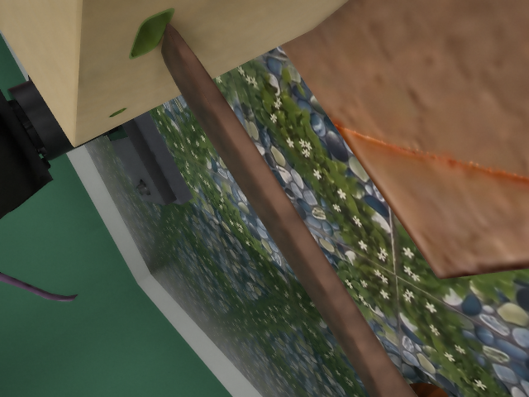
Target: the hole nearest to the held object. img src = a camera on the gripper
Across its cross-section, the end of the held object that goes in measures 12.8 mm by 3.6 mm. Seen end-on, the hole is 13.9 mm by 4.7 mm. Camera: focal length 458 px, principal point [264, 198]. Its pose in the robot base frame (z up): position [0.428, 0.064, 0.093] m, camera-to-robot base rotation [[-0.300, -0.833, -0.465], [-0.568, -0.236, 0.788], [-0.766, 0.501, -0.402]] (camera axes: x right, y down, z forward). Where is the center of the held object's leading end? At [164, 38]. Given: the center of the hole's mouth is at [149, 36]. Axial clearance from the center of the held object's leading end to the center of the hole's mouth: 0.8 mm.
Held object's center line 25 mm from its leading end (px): [257, 184]
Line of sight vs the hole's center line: 76°
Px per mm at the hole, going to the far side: 1.9
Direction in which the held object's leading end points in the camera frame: [-0.53, -0.83, -0.16]
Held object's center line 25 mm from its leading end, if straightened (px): [249, 189]
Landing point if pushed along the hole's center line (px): [161, 33]
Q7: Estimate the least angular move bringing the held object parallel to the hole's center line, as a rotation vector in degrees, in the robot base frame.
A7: [-1, 3, -1]
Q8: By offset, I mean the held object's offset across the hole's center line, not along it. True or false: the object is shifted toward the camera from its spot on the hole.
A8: False
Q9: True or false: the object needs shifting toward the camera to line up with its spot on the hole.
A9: True
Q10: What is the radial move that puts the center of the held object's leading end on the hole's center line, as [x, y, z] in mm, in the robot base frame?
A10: [0.3, -0.8, 2.1]
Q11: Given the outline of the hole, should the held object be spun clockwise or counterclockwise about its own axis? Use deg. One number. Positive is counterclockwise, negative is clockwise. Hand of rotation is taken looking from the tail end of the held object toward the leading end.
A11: -8
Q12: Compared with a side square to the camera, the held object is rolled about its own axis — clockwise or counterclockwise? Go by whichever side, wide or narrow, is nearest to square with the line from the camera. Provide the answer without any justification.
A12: Clockwise
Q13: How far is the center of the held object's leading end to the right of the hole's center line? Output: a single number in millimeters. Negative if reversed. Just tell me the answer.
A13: 1.6
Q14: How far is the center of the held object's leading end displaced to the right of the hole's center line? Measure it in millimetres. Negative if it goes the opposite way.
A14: 1.6
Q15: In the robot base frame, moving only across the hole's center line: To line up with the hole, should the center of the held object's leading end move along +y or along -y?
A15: -y
